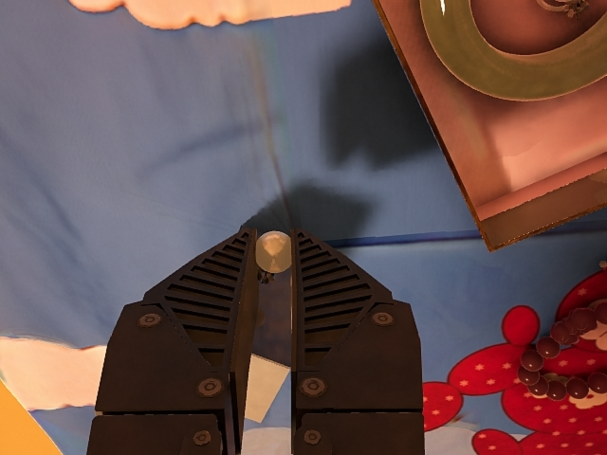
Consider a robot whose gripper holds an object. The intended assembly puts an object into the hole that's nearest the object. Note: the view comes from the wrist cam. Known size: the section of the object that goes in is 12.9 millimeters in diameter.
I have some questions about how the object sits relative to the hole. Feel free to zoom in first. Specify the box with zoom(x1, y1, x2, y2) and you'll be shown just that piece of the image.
zoom(180, 210, 350, 380)
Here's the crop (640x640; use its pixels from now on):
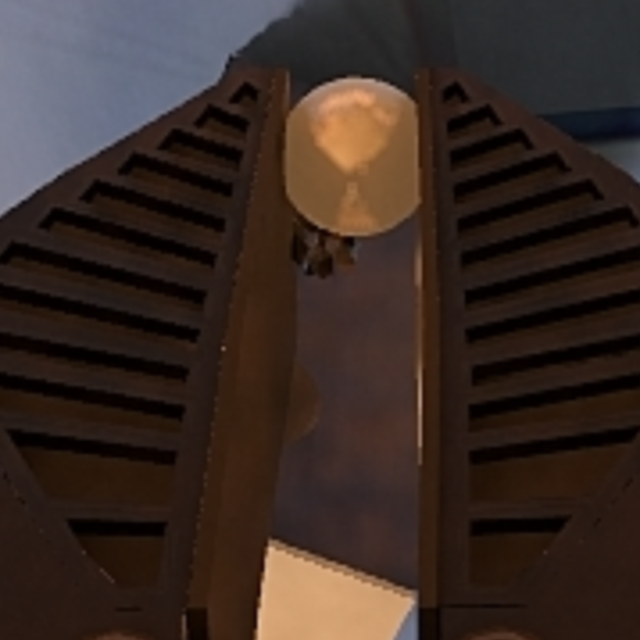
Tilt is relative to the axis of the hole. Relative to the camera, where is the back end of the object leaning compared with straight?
Toward the camera
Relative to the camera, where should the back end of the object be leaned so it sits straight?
Away from the camera
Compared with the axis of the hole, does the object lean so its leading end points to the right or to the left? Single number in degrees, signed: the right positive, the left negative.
+1
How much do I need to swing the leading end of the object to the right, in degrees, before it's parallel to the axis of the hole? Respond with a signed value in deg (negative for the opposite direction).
-1
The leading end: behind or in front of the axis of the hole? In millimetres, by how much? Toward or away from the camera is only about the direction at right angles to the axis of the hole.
in front, 4.0 mm
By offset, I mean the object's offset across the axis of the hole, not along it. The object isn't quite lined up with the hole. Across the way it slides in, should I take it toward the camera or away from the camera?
away
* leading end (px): [307, 273]
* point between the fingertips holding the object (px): [354, 212]
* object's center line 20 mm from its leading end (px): [374, 114]
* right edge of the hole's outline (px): [318, 417]
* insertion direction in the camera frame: [-0.36, 0.77, 0.52]
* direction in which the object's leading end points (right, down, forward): [-0.33, 0.74, 0.59]
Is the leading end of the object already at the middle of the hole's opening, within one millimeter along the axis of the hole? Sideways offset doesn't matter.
no
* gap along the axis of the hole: 19.4 mm
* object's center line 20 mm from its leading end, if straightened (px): [381, 105]
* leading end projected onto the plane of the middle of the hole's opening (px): [244, 418]
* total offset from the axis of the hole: 4.0 mm
